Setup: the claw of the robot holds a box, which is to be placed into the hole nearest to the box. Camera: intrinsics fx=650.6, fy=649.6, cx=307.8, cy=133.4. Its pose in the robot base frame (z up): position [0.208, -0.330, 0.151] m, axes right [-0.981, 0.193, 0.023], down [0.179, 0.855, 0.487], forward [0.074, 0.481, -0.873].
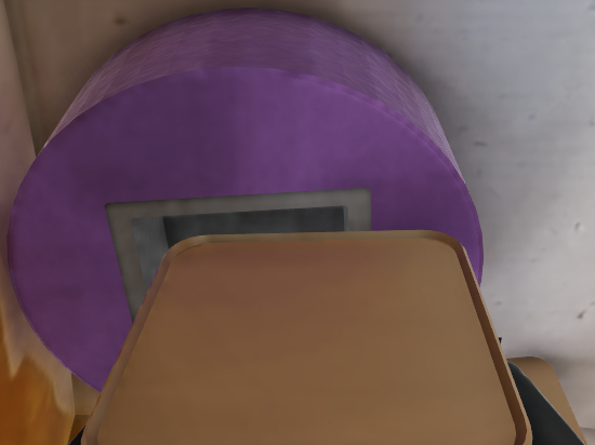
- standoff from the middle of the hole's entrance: 33.5 mm
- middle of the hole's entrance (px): [248, 284]
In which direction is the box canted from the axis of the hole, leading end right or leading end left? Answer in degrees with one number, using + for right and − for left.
4
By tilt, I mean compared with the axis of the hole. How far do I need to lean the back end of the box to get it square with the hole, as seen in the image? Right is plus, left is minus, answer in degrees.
4°
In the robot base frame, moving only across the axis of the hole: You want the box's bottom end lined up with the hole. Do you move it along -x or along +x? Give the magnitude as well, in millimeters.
18.2 mm +x
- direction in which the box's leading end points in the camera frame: [0.03, -0.35, 0.94]
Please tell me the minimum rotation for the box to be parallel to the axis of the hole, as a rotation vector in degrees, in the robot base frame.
[-9, -2, 0]
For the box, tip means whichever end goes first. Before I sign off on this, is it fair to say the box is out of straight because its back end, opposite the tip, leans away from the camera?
No
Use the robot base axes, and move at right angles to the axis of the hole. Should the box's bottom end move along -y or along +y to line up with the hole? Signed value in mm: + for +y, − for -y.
15.9
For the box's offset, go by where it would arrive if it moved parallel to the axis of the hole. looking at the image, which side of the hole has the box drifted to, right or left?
right
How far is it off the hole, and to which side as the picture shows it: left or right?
14.0 mm to the right
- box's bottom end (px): [318, 333]
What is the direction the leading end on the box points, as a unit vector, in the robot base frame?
[-0.03, 0.16, -0.99]
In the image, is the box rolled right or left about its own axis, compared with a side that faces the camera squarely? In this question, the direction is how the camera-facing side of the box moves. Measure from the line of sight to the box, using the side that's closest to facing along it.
left
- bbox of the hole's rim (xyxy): [128, 205, 353, 353]
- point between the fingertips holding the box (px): [317, 394]
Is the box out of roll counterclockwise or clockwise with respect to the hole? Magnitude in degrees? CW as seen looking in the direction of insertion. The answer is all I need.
0°
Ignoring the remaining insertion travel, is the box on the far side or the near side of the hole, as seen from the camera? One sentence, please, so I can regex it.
It is on the near side.
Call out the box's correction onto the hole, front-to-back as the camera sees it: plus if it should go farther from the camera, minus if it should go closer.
+19.7 mm
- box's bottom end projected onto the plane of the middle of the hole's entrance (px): [313, 216]
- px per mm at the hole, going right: 4.4
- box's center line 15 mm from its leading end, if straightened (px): [322, 407]
